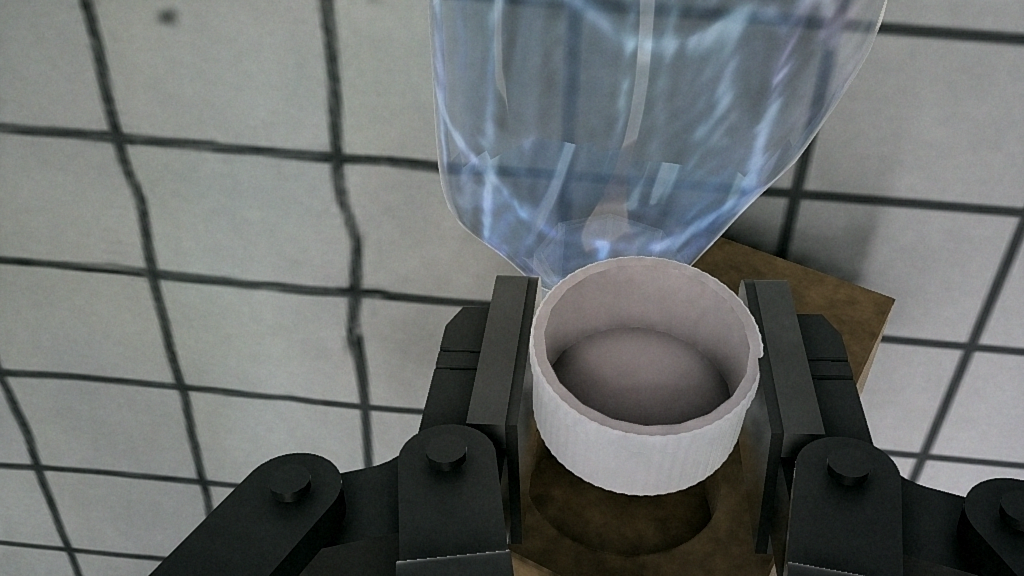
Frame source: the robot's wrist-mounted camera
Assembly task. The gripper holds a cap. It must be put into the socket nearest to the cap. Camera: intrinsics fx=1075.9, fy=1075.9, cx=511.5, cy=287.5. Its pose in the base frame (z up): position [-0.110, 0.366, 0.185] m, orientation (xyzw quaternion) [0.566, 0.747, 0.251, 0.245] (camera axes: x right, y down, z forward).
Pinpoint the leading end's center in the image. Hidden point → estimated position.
[635, 408]

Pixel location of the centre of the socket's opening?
[621, 472]

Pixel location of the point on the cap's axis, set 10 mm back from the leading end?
[642, 368]

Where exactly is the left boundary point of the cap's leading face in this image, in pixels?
[534, 391]

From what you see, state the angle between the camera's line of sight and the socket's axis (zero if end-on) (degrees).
40

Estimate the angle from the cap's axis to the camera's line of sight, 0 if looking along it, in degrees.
35

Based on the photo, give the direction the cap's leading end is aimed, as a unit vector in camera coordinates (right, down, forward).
[0.00, 0.66, 0.75]

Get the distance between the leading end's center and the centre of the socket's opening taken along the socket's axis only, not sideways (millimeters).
17

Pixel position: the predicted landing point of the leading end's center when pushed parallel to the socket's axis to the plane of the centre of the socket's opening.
[624, 481]

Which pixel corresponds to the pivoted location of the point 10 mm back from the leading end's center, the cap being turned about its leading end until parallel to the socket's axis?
[643, 361]

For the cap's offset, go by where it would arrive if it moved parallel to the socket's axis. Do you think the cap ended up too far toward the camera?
Yes

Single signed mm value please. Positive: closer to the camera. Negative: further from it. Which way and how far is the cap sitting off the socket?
2

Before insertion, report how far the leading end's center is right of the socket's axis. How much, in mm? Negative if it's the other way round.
+1

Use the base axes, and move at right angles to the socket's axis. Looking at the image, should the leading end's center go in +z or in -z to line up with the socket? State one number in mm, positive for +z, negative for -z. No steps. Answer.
-2

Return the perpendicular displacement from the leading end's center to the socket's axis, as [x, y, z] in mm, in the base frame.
[0.1, -0.3, -1.9]

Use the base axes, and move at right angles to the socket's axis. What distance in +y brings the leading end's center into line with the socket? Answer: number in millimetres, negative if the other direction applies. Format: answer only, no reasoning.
0

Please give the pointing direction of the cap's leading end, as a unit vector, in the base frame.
[0.96, 0.23, -0.14]

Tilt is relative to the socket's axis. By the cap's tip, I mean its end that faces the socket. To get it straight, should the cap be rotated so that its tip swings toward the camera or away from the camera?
Toward the camera

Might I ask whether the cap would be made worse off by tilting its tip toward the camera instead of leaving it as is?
No
